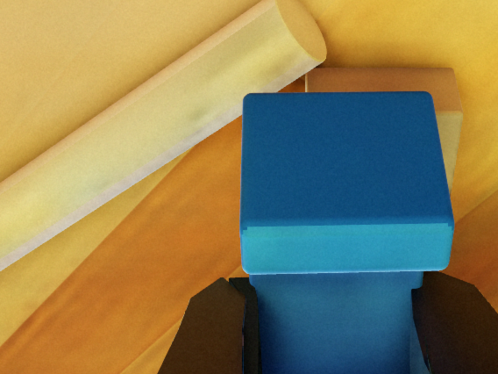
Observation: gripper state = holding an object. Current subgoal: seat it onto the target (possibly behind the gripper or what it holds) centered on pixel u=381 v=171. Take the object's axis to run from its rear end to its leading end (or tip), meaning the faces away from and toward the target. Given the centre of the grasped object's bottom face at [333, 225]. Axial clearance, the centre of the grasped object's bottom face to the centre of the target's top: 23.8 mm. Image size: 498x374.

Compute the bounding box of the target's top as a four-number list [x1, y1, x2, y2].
[306, 110, 463, 227]
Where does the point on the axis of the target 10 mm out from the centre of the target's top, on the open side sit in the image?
[386, 207]
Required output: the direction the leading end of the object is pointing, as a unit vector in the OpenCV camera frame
[-0.06, -0.71, 0.70]
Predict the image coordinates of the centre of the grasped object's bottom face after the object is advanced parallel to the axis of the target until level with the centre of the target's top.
[327, 135]
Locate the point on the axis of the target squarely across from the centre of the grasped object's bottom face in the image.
[392, 261]
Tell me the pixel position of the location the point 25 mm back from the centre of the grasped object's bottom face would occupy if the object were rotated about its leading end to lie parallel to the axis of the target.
[342, 339]
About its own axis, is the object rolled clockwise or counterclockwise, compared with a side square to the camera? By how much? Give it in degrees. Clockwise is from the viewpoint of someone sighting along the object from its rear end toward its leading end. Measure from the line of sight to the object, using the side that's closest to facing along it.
Clockwise, 4°
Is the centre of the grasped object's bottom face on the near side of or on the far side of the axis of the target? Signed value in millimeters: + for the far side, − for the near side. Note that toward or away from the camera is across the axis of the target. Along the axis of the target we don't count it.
-10.6
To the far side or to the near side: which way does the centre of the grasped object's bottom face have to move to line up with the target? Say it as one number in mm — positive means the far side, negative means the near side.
10.6
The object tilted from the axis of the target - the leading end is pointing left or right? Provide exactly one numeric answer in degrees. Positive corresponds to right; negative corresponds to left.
0
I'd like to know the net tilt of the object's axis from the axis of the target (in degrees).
1°
